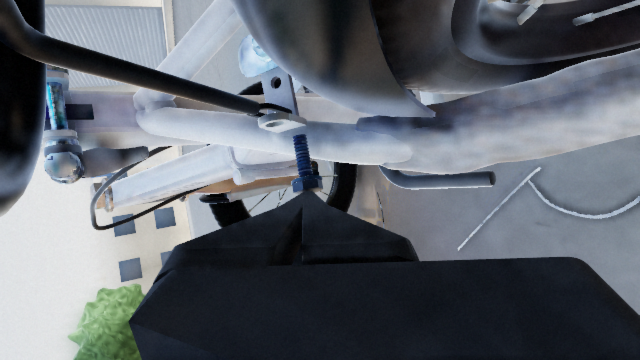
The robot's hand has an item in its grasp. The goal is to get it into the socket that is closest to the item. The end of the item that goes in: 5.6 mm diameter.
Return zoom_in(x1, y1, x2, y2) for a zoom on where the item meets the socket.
zoom_in(250, 80, 360, 190)
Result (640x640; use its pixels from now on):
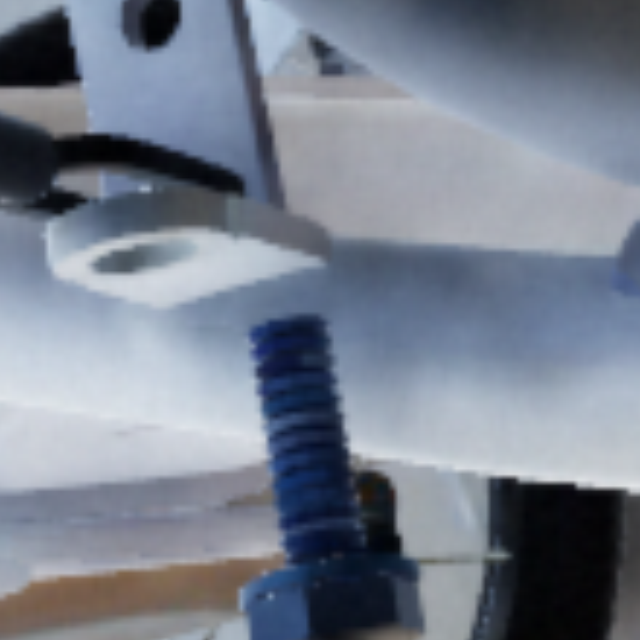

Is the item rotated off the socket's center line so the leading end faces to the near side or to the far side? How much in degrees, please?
far side, 6.7°

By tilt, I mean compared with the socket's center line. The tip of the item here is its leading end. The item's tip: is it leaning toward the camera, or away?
away

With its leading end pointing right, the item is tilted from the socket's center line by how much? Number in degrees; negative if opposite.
0.7

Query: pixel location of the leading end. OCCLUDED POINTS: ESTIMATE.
(287, 331)

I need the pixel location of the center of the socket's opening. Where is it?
(144, 257)

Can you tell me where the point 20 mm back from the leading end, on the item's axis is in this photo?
(336, 622)

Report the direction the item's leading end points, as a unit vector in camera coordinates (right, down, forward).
[-0.17, -0.96, 0.20]

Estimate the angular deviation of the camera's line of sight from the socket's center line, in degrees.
75.2°

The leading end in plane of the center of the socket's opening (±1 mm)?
no

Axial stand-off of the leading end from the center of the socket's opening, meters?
0.006 m

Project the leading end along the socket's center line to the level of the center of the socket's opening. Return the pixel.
(272, 243)
